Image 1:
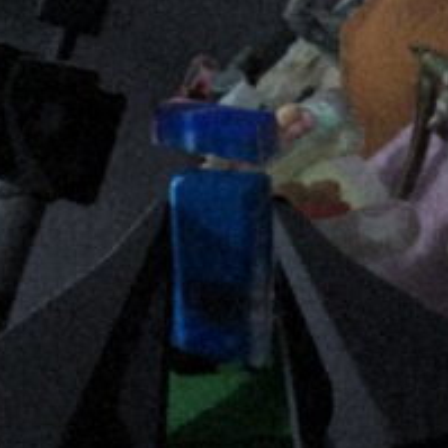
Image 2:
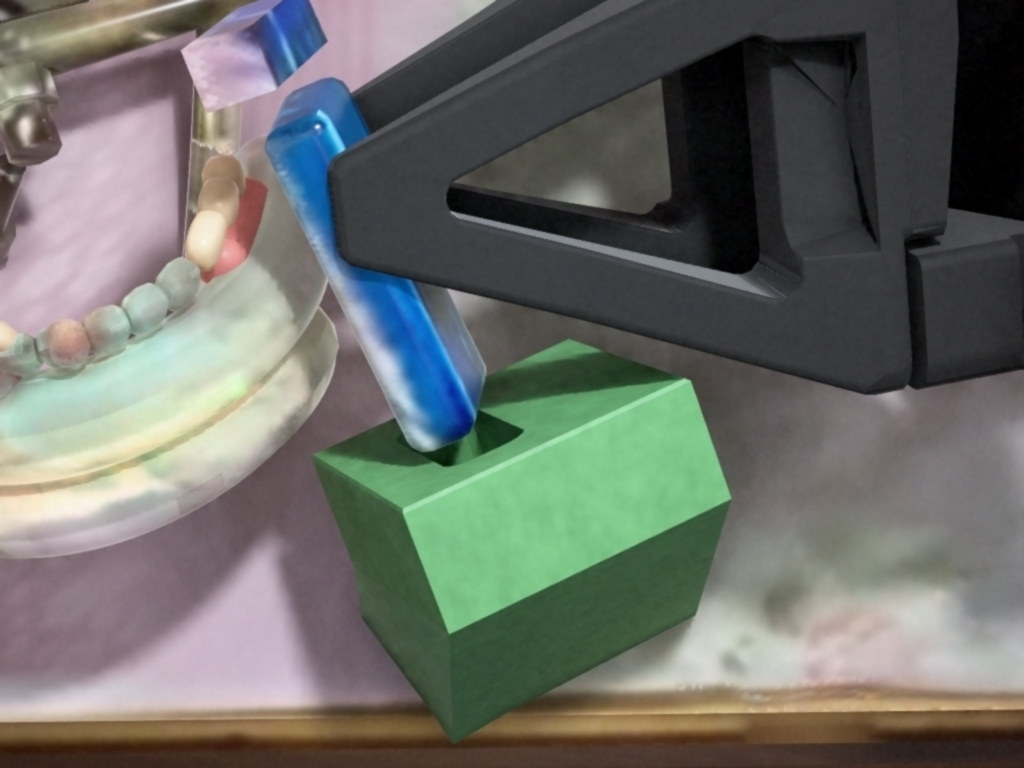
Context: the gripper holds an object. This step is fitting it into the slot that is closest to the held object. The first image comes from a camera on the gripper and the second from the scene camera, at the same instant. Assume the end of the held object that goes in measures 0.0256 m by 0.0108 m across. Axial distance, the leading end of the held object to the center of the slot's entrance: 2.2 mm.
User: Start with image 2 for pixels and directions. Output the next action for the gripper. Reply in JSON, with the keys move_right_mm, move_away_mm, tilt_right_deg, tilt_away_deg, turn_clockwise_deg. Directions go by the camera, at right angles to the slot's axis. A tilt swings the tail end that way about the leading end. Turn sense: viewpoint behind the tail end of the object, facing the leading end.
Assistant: {"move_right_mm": 0.0, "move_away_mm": -0.2, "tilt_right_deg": 2, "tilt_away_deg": 1, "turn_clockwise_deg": -27}

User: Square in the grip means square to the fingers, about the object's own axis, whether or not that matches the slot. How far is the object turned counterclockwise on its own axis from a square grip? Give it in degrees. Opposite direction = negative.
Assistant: -19
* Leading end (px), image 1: (221, 351)
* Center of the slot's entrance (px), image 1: (221, 356)
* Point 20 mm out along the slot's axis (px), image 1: (223, 301)
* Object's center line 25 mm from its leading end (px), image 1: (224, 277)
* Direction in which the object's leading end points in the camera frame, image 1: [-0.03, 0.97, 0.25]
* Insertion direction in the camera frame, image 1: [-0.04, 0.96, 0.27]
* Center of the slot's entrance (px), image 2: (457, 435)
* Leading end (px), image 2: (452, 421)
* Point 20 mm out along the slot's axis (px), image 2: (410, 309)
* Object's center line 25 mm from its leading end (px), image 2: (389, 264)
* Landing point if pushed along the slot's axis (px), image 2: (457, 435)
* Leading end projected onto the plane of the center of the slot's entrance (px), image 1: (221, 356)

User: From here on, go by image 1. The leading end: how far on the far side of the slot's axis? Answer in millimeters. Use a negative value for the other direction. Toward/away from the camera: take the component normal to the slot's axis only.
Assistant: 0

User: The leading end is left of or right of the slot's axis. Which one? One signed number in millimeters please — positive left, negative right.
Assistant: 0
